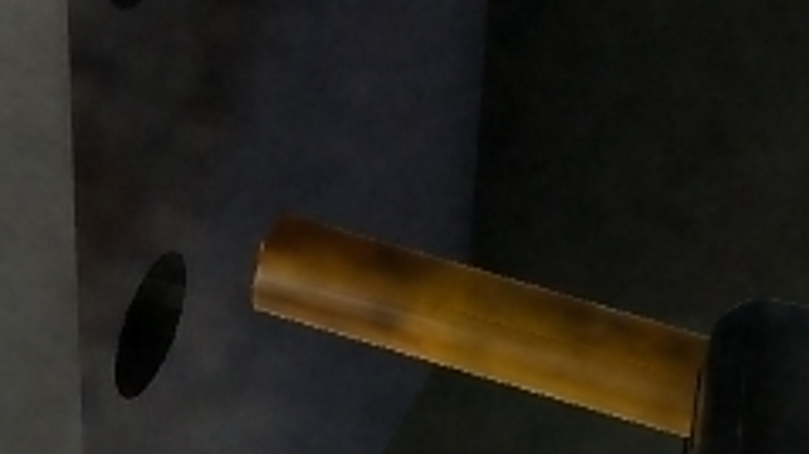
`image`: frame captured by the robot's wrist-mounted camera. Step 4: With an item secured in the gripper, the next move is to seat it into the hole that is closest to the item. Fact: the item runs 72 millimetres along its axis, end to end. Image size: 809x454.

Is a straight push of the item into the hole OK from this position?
No. Tilt the item's rear end 6.9° nearer to the camera, pivoting on its leading end. Move the item 6.1 mm toward the bottom of the picture and 3.1 mm further from the camera. Then push it straight in.
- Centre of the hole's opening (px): (151, 325)
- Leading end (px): (255, 256)
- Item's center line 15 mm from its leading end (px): (478, 322)
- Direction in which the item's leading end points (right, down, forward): [-0.96, -0.27, 0.08]
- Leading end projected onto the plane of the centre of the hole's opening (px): (165, 230)
